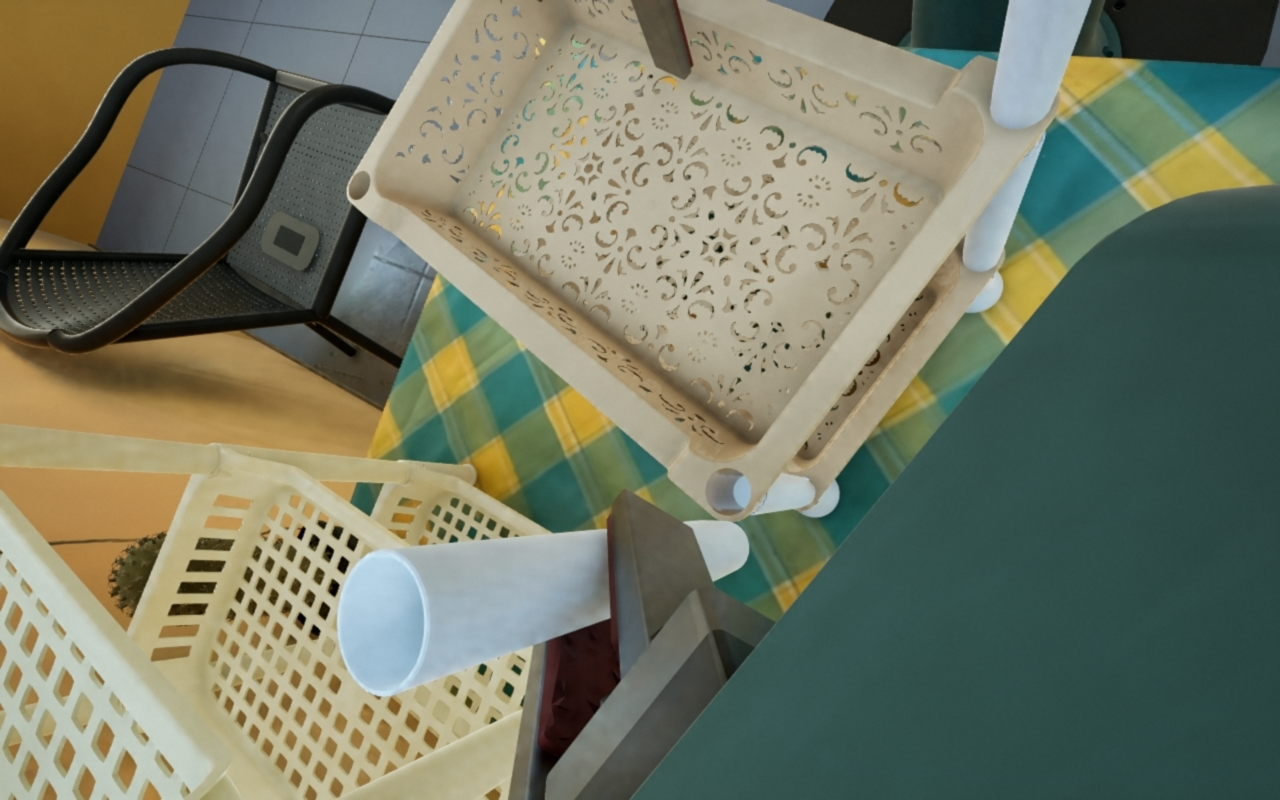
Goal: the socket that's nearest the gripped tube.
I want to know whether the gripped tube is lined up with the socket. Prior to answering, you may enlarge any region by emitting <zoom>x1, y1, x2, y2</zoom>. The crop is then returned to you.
<zoom>620, 360, 910, 650</zoom>
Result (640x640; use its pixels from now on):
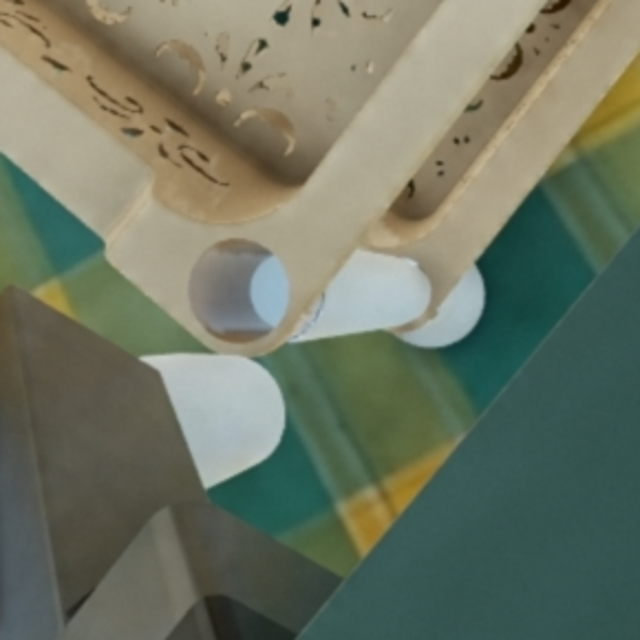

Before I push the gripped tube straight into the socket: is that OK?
Not yet. Tilt the gripped tube's tail end 5.1 degrees toward the camera, pivoting on its leading end. Shift the gripped tube 17.2 mm up in the image and 3.6 mm away from the camera. Then slide it straight in.
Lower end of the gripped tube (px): (233, 411)
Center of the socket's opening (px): (237, 290)
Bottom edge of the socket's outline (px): (243, 343)
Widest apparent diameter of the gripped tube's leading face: 115 px
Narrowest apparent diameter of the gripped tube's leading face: 102 px
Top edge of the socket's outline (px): (231, 238)
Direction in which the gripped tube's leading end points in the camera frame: [0.50, 0.13, 0.86]
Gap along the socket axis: 21.5 mm
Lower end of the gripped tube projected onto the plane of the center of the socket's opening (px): (273, 401)
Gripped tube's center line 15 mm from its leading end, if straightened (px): (199, 419)
